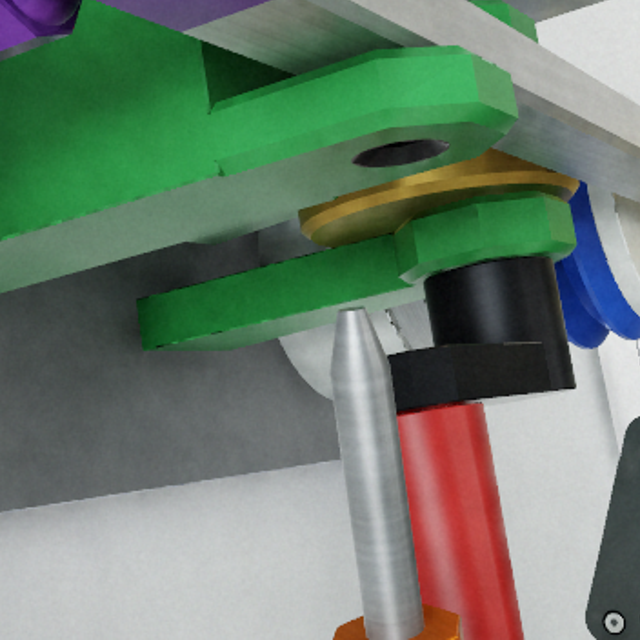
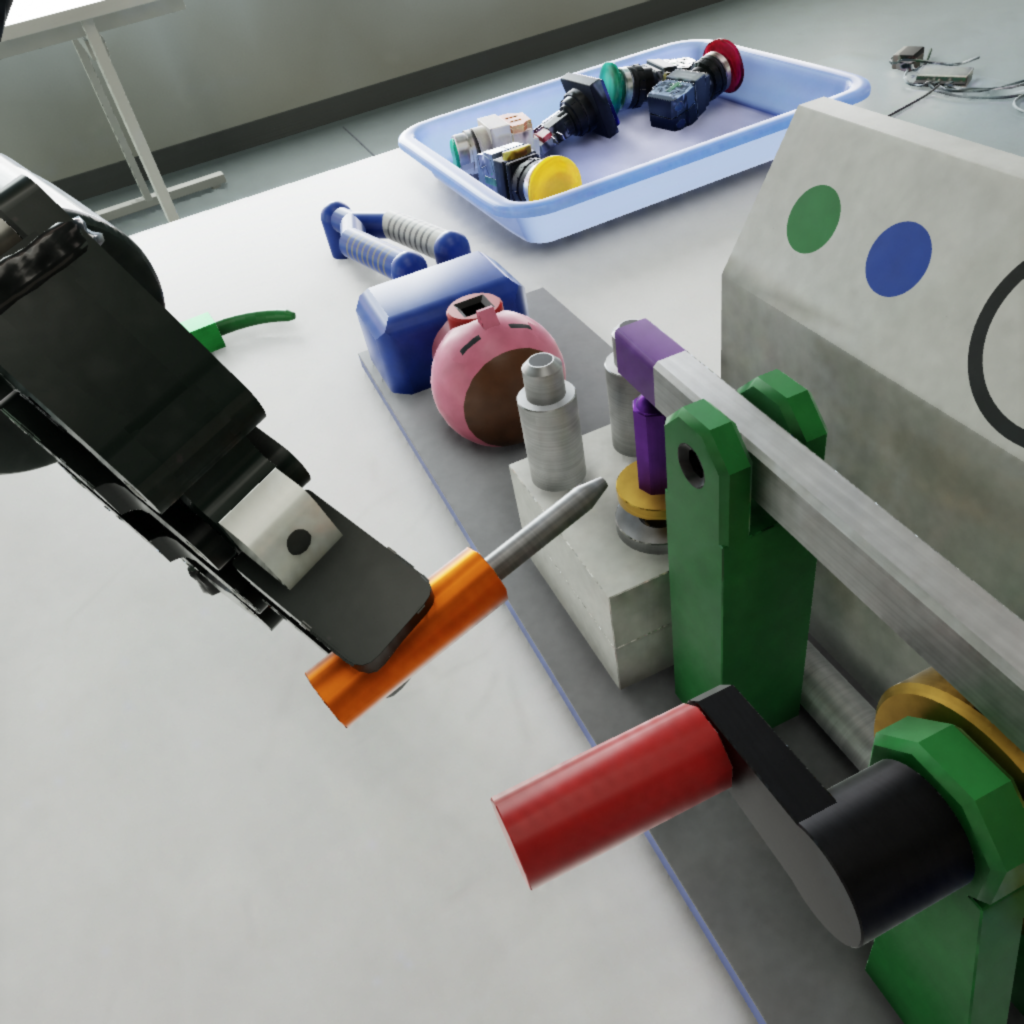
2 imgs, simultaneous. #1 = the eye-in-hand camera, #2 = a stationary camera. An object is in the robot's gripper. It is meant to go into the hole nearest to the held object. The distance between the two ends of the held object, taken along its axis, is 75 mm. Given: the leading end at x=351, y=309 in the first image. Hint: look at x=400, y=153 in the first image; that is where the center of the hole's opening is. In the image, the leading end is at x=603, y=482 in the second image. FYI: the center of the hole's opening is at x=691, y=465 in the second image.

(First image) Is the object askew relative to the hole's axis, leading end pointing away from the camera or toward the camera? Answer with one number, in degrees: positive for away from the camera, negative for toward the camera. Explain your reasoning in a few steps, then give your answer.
If it were straight, the object would be seen about 83° from end-on
It's seen about 98° from end-on
Its tail end leans 98 - 83 = 15° away from the camera, so its leading end points toward the camera
Answer: -15
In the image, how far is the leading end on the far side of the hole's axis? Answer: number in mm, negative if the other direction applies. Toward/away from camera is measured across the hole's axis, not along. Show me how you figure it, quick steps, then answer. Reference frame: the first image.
The first image: leading end at x=351, y=309, hole at x=400, y=153
The second image: leading end at x=603, y=482, hole at x=691, y=465
Let g be the gap along the axis, d the offset away from the first image's camera, and s the offset to the right in the first image
s ≈ -7.5 mm
In the first image it looks 14.3 mm out along the axis: 0.97 g + 0.24 d + 0.01 s = 14.3
In the second image it looks -4.2 mm across the axis (down is positive): 0.95 d - 0.31 s = -4.2
Solving: g = 16.5 mm, d = -6.9 mm
Answer: -6.9
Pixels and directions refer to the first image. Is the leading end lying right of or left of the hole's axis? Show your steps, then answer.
Leading end at x=351, y=309, hole at x=400, y=153
Gap along the axis ≈ 16.5 mm
Pushed straight in, it lands at x=326, y=148
Its miss has a component of 72.4 px left
Scale that way ≈ 9.7 px/mm
Offset = 72.4 / 9.7 = 7.5 mm
Answer: left
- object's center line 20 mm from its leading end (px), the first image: x=378, y=505
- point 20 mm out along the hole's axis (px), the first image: x=431, y=338
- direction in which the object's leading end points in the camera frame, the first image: [-0.13, -0.99, -0.10]
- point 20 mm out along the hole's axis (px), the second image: x=608, y=500
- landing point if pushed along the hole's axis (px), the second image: x=668, y=455
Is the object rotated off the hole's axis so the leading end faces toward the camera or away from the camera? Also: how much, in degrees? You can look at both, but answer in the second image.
4° away
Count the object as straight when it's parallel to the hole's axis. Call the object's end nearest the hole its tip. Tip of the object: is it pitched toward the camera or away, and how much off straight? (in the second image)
Away, 4°
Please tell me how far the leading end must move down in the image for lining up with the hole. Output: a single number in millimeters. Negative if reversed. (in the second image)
4.0
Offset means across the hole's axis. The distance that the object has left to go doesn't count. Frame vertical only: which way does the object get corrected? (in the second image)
Toward the bottom
